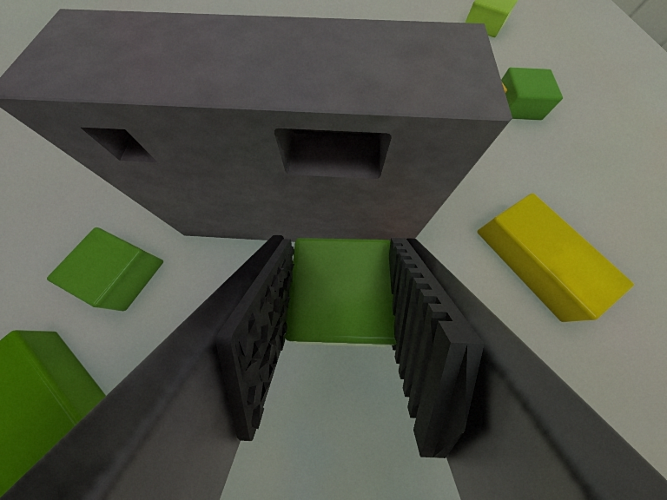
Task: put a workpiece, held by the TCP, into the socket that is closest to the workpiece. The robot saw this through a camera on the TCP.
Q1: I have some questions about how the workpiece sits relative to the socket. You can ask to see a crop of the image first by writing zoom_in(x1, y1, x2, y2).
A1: zoom_in(170, 20, 490, 340)
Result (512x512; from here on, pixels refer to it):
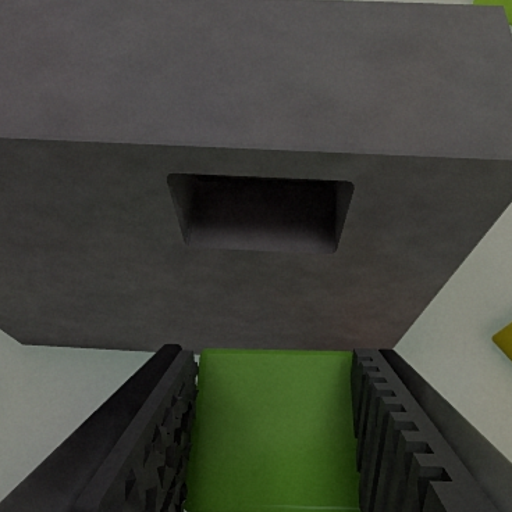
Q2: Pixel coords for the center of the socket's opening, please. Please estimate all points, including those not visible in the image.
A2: [260, 218]
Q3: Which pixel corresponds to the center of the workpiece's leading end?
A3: [276, 366]
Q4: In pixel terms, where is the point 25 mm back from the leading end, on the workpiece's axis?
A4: [274, 495]
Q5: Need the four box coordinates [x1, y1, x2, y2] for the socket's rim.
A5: [164, 172, 356, 254]
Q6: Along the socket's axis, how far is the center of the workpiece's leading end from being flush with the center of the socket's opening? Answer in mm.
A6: 20.0 mm
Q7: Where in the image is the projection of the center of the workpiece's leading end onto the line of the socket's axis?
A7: [251, 319]
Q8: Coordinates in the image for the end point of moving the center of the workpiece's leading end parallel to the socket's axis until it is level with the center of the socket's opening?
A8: [281, 282]
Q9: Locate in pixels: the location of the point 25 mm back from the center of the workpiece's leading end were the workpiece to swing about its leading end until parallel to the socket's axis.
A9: [270, 495]
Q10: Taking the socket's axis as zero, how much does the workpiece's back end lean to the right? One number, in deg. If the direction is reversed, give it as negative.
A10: 2
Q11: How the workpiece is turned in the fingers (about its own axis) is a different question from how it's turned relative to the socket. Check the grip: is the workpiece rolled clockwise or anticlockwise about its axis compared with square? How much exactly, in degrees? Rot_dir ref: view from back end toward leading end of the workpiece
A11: 0°
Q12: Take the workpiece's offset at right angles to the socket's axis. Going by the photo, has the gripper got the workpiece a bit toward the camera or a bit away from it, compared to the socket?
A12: A bit away from the camera, 19.2 mm.
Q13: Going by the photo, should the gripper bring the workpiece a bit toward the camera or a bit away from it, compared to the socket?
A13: A bit toward the camera, 19.2 mm.
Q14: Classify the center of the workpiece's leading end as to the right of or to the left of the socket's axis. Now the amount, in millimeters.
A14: Right, 4.9 mm
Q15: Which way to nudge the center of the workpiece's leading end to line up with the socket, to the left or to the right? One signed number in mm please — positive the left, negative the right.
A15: 4.9
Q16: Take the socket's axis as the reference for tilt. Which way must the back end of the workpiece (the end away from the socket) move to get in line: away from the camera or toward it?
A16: Away from the camera
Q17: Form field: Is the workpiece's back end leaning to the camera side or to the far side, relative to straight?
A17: The back end leans 4° to the camera side.
